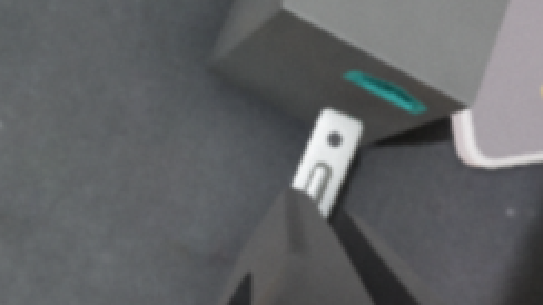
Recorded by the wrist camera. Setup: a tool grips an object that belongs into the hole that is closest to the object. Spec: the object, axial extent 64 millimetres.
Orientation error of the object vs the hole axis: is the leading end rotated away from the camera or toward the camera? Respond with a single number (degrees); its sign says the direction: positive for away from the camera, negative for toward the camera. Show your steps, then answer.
Leading end at [344, 114]
10 mm back along its center line: [319, 176]
If it were straight, that would be at [320, 174]
The difference has a component of 2.3 px away from the camera
At about 1.77 px/mm, that's 2.3 / 1.77 = 1.3 mm
Its tail end leans asin(1.3 / 10) = 7° that way, so its leading end points toward the camera
=> -7
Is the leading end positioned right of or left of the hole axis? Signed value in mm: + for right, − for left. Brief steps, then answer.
Leading end at [344, 114], hole at [388, 91]
Gap along the axis ≈ 6.0 mm
Pushed straight in, it lands at [358, 79]
Its miss has a component of 32.4 px left
Scale that way ≈ 6.69 px/mm
Offset = 32.4 / 6.69 = 4.8 mm
=> -4.8
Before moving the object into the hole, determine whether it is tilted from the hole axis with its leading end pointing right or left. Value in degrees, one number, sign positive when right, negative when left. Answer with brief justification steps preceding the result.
Leading end at [344, 114]
10 mm back along its center line: [319, 176]
If it were straight, that would be at [320, 174]
The difference has a component of 0.8 px left
At about 6.87 px/mm, that's 0.8 / 6.87 = 0.1 mm
Its tail end leans asin(0.1 / 10) = 1° that way, so its leading end points right
=> +1
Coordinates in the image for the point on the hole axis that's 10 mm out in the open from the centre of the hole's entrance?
[365, 150]
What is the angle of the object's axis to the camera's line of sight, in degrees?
79
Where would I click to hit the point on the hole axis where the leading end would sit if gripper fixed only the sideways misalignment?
[374, 126]
